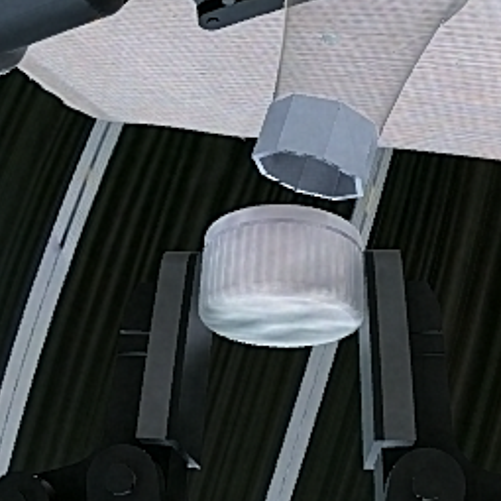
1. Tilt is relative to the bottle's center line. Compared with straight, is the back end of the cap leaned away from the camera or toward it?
Toward the camera

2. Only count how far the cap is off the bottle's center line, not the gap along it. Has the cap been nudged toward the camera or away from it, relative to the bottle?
Toward it

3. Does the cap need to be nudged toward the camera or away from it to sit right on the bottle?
Away from it

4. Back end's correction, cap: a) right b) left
b

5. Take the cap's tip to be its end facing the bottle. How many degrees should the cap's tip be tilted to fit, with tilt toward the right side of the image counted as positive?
14°

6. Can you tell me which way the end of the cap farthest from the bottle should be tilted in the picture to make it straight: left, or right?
Left
